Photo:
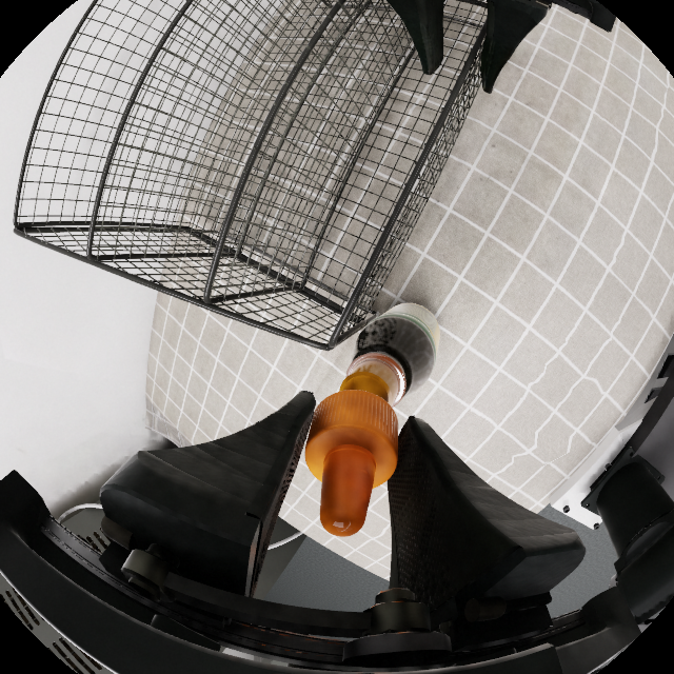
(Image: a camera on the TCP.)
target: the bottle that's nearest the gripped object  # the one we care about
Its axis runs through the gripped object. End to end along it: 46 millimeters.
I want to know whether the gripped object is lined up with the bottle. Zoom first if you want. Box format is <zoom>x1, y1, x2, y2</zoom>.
<zoom>200, 350, 450, 600</zoom>
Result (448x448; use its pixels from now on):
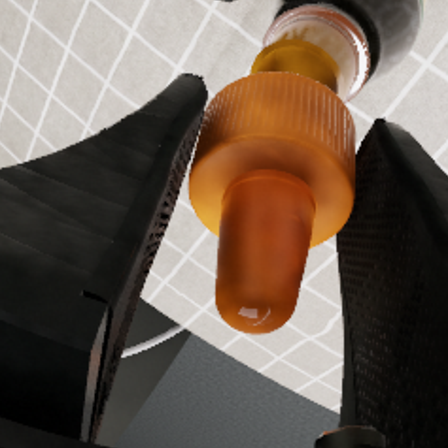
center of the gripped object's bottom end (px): (278, 137)
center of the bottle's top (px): (295, 86)
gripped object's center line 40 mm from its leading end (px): (254, 292)
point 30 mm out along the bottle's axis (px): (253, 144)
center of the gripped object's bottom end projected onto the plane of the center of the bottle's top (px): (311, 86)
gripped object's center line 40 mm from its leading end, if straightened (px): (190, 263)
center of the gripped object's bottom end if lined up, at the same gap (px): (259, 136)
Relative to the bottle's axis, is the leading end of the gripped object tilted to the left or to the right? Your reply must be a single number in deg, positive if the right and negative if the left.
-14
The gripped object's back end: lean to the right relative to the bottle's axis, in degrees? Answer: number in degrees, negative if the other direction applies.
14
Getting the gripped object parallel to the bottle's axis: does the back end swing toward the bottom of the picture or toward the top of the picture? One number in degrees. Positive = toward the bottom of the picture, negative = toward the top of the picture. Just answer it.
-6
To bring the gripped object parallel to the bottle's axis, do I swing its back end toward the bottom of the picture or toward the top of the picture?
up
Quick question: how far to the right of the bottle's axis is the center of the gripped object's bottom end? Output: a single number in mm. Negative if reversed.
4.1
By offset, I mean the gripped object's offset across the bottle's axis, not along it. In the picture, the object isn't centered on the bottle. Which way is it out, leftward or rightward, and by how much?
Rightward, 4.1 mm
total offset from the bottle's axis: 4.1 mm
